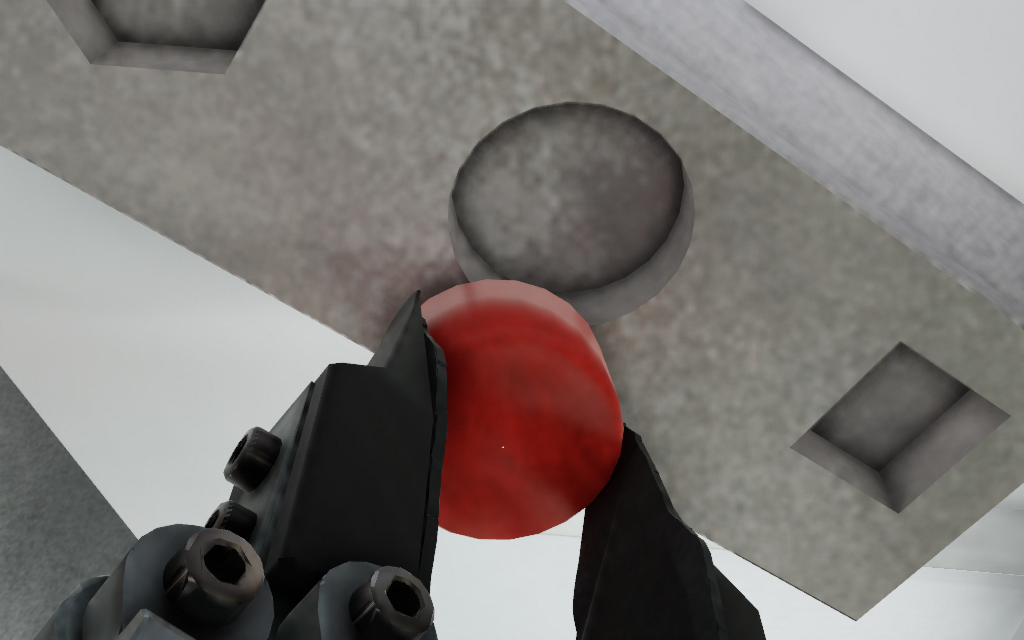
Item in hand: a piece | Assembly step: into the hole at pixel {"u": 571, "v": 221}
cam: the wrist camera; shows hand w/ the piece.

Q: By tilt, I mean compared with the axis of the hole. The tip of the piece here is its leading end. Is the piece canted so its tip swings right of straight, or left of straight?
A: Left

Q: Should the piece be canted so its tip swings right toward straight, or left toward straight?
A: Right

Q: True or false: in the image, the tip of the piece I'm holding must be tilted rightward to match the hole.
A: True

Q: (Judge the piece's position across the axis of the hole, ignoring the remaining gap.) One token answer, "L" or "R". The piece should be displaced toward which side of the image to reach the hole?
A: R

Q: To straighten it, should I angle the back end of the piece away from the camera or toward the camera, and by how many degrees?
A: Away from the camera, 6 degrees

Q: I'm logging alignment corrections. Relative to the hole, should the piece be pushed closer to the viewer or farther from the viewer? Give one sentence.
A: It should be pushed closer to the viewer.
